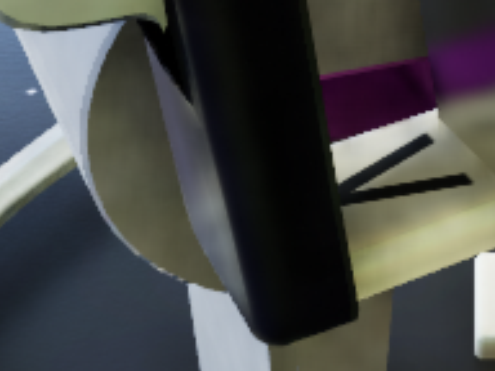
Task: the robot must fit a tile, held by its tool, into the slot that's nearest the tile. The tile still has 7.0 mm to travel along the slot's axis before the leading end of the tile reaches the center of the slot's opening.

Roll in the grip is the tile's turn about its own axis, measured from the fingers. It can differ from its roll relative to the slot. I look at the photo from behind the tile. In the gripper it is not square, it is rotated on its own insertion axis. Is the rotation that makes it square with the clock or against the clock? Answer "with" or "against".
with
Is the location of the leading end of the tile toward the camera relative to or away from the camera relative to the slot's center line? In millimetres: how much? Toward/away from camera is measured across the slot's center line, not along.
Away, 0.2 mm
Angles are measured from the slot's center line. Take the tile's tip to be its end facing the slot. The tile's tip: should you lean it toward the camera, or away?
toward
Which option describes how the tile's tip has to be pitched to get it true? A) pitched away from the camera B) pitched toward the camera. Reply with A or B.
B
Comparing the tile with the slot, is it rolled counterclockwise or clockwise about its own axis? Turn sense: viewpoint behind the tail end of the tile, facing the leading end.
Counterclockwise
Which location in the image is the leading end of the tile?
[352, 155]
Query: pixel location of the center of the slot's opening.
[329, 108]
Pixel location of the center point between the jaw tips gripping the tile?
[411, 234]
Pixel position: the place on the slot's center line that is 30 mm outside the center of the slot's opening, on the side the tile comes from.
[468, 306]
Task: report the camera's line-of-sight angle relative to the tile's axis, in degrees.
31°
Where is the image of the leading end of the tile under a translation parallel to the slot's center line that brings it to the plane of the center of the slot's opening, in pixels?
[324, 114]
